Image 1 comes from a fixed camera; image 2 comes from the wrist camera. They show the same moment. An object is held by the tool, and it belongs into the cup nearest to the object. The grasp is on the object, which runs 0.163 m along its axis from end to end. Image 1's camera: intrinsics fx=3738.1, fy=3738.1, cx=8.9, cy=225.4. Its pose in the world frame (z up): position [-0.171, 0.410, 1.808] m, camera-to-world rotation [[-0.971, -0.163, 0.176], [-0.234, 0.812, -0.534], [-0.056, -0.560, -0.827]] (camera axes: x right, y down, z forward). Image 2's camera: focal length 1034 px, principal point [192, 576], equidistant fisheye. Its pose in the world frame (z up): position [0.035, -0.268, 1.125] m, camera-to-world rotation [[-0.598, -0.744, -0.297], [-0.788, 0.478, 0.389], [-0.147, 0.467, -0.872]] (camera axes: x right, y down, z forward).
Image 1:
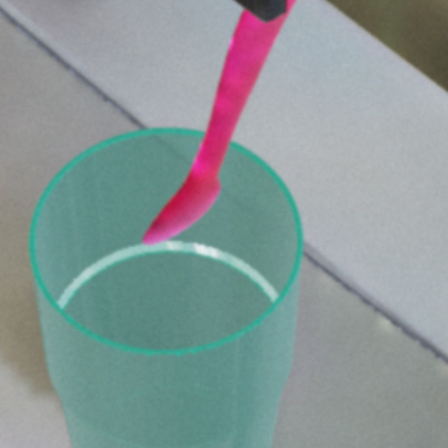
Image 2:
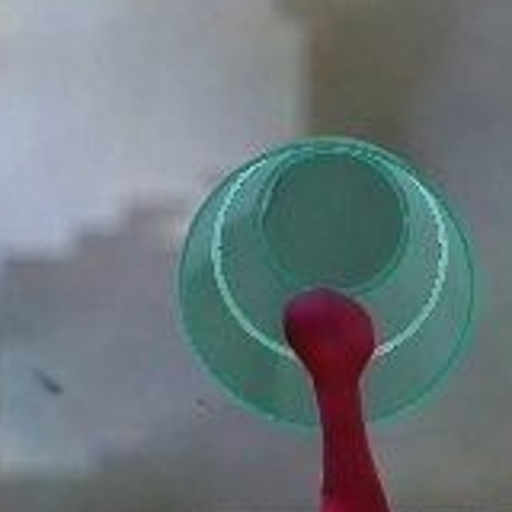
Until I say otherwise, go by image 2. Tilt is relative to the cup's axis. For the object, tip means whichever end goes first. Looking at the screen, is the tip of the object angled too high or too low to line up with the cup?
Too high

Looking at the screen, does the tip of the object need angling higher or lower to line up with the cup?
Lower

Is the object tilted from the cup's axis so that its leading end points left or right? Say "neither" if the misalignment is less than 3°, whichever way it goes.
left

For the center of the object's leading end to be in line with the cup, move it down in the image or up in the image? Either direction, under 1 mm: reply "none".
none

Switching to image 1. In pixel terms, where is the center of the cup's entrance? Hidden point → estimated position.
[165, 238]

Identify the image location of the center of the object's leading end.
[165, 236]

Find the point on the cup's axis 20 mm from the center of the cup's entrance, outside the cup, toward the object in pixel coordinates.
[164, 202]

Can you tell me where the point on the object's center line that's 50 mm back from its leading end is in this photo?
[199, 163]

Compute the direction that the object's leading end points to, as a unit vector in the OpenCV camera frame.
[-0.17, 0.44, 0.88]

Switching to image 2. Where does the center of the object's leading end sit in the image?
[325, 290]

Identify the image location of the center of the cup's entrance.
[326, 290]

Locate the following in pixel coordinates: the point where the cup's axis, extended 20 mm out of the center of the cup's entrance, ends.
[324, 305]

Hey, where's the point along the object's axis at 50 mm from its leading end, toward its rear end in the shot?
[337, 379]

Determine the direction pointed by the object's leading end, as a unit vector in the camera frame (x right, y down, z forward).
[0.05, -0.67, 0.74]

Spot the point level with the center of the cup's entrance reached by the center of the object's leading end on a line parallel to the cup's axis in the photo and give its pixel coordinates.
[325, 290]

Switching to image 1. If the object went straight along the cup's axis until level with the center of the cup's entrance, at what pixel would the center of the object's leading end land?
[165, 238]
